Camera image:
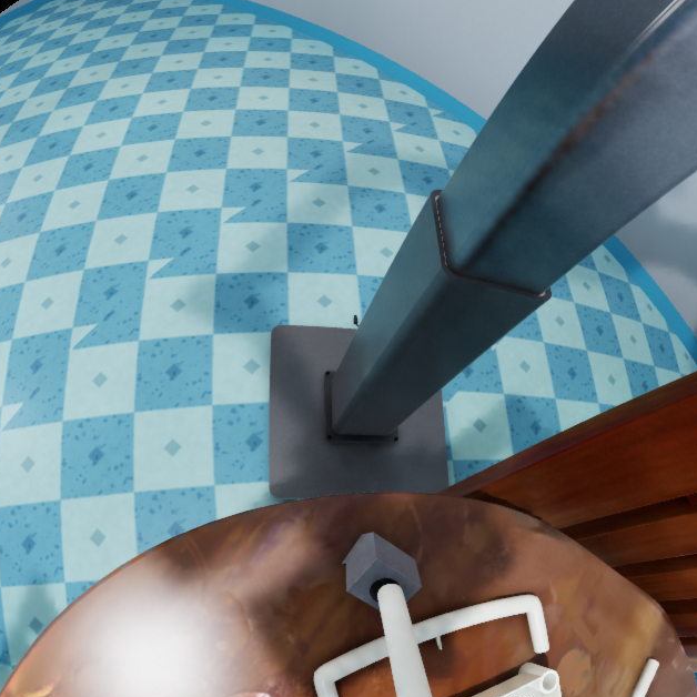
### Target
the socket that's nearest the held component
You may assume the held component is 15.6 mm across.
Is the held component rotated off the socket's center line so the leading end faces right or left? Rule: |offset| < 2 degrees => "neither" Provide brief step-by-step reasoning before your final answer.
Leading end at (390, 594)
50 mm back along its center line: (403, 649)
If it were straight, that would be at (398, 651)
The difference has a component of 5.0 px right
At about 1.94 px/mm, that's 5.0 / 1.94 = 2.6 mm
Its rear end leans asin(2.6 / 50) = 3° that way, so its leading end points left
Answer: left
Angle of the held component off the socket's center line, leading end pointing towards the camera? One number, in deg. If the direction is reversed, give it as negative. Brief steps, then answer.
Leading end at (390, 594)
50 mm back along its center line: (403, 649)
If it were straight, that would be at (398, 651)
The difference has a component of 1.4 px towards the camera
At about 1.36 px/mm, that's 1.4 / 1.36 = 1.0 mm
Its rear end leans asin(1.0 / 50) = 1° that way, so its leading end points away from the camera
Answer: -1
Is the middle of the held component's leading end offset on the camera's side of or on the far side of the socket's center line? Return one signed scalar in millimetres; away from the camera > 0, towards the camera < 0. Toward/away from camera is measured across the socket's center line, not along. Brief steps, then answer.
Leading end at (390, 594), socket at (385, 590)
Gap along the axis ≈ 4.4 mm
Pushed straight in, it lands at (389, 589)
Its miss has a component of 0.4 px towards the camera
Scale that way ≈ 1.3 px/mm
Offset = 0.4 / 1.3 = 0.3 mm
Answer: -0.3
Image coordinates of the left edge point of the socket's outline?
(369, 592)
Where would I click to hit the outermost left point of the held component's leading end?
(377, 596)
